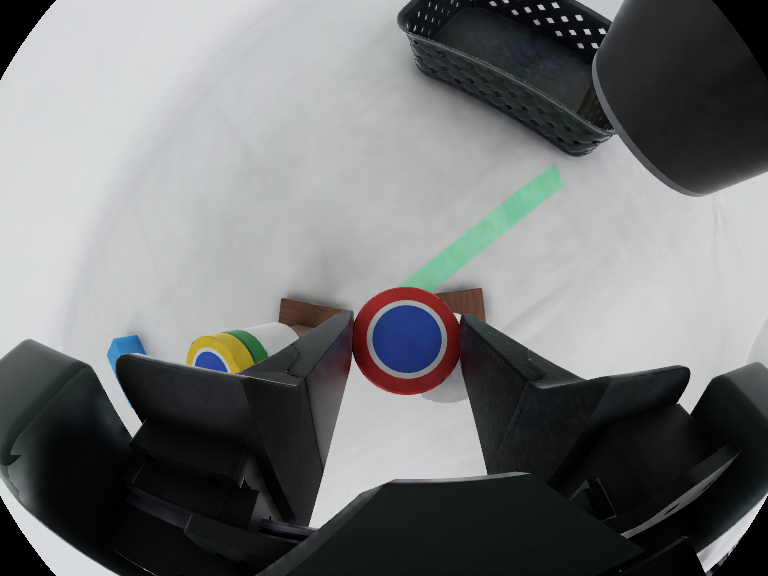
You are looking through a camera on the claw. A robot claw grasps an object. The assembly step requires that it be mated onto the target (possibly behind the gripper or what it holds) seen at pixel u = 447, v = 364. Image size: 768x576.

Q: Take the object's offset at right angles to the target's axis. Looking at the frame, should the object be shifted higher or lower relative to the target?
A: Lower
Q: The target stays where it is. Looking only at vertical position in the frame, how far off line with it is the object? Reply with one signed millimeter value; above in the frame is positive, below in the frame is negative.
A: +11.6 mm
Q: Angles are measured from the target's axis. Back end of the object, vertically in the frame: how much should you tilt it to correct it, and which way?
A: 23°, down
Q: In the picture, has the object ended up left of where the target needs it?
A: Yes
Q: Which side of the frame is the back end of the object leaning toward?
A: Right
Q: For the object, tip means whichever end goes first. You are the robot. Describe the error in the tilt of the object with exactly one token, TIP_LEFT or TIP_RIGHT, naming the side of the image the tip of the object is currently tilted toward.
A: TIP_LEFT
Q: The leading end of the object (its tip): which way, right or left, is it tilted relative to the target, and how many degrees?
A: Left, 11°
